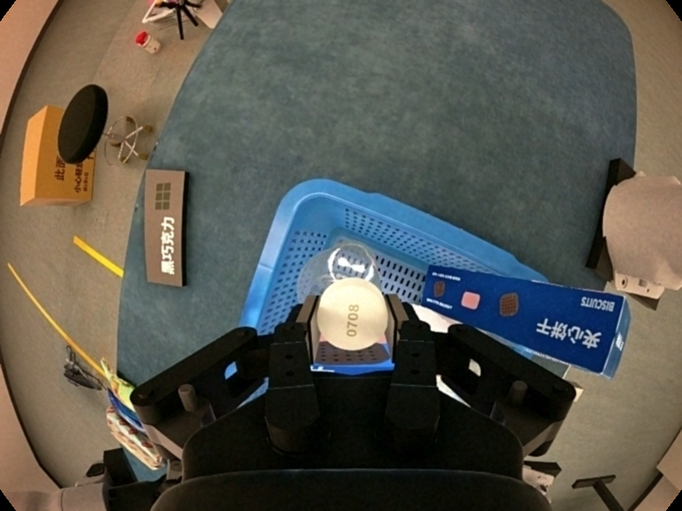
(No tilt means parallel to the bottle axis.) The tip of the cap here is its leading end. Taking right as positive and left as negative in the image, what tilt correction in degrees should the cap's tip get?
7°
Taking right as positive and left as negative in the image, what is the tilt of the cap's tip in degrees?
-7°
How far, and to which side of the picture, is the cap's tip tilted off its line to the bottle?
7° to the left
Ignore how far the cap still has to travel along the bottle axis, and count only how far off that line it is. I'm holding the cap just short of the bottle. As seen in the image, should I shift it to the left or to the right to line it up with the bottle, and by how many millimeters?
To the left, 11.2 mm
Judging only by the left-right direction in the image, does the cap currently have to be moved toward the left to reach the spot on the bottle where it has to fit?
Yes
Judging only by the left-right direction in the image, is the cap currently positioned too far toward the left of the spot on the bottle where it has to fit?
No
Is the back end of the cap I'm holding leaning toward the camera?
No.
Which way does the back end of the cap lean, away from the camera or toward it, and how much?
Away from the camera, 6 degrees.
